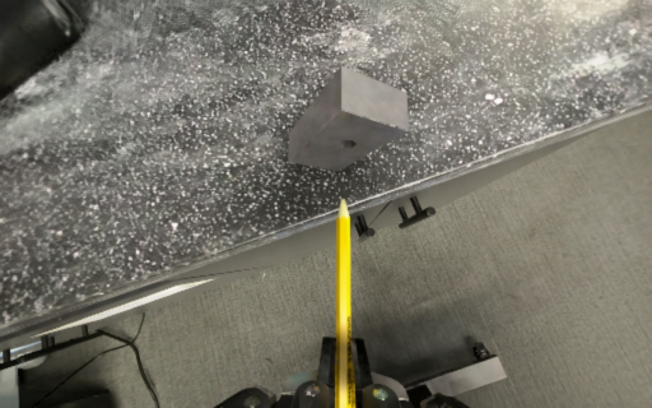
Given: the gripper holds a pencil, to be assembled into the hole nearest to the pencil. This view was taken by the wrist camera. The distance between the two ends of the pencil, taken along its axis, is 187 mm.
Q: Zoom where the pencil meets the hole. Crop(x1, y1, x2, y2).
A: crop(260, 110, 420, 270)
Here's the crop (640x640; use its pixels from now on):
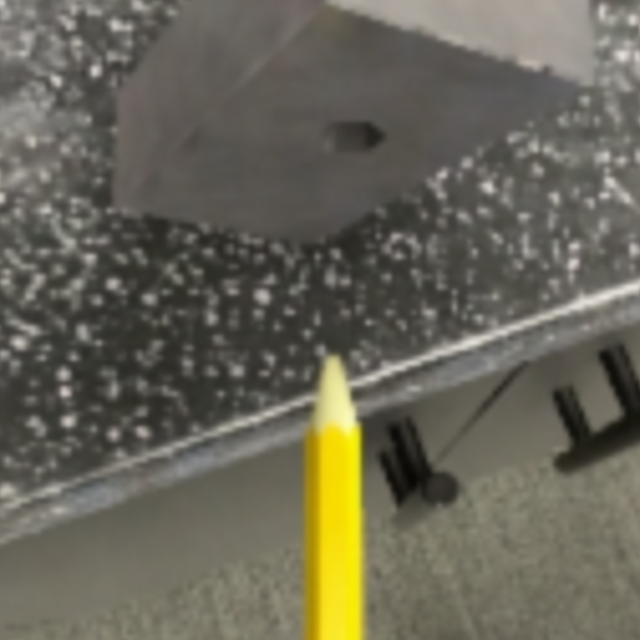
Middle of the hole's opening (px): (348, 137)
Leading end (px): (332, 354)
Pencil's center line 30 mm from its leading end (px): (332, 574)
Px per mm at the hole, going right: 7.1
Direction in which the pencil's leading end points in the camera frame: [0.01, -0.99, 0.16]
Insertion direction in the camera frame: [0.01, -0.98, 0.20]
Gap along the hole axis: 30.5 mm
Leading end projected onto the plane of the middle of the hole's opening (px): (332, 150)
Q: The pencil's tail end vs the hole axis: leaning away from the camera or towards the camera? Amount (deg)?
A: Away, 2.2 degrees
